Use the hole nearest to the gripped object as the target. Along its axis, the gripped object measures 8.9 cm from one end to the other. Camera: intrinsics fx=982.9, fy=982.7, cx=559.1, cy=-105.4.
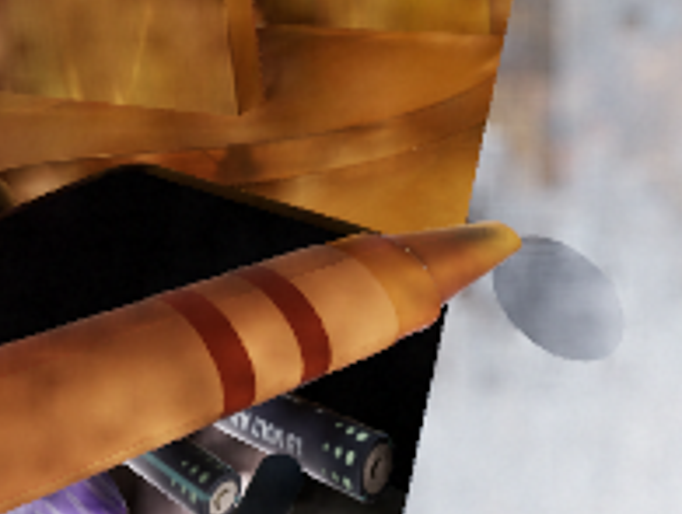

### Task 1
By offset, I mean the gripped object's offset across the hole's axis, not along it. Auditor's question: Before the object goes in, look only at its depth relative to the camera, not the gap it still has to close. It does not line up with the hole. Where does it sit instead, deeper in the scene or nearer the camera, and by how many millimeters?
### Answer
Deeper in the scene, 1.4 mm
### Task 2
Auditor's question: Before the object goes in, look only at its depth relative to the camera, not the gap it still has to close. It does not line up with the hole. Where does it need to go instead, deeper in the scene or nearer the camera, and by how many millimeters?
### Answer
Nearer the camera, 1.4 mm
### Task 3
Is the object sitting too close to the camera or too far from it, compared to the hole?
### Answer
Too far
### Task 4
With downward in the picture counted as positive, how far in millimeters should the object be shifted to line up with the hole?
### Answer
+4.7 mm
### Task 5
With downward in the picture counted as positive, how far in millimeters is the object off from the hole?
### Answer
-4.7 mm
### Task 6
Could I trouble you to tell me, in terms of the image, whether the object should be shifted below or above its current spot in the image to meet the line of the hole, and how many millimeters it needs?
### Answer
Below, 4.7 mm
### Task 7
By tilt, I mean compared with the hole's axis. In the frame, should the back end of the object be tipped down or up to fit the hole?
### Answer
up
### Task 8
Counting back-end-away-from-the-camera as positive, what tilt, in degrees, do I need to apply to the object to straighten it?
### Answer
-6 degrees
